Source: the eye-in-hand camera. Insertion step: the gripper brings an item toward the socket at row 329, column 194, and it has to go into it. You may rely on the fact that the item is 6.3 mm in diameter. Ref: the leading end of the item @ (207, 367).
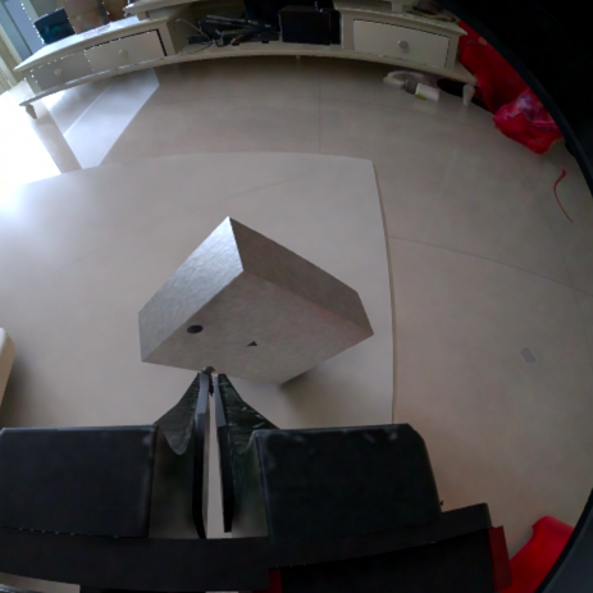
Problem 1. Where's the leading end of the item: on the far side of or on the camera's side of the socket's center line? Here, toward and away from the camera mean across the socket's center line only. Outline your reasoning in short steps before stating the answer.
Leading end at (207, 367), socket at (194, 329)
Gap along the axis ≈ 12.6 mm
Pushed straight in, it lands at (203, 341)
Its miss has a component of 13.4 px away from the camera
Scale that way ≈ 1.16 px/mm
Offset = 13.4 / 1.16 = 11.6 mm
So: far side
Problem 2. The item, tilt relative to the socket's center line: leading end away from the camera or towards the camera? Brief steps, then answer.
If it were straight, the item would be seen about 66° from end-on
It's seen about 78° from end-on
Its tail end leans 78 - 66 = 12° away from the camera, so its leading end points towards the camera
So: towards
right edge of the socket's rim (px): (203, 328)
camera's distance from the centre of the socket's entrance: 14.4 cm
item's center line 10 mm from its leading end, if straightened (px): (210, 389)
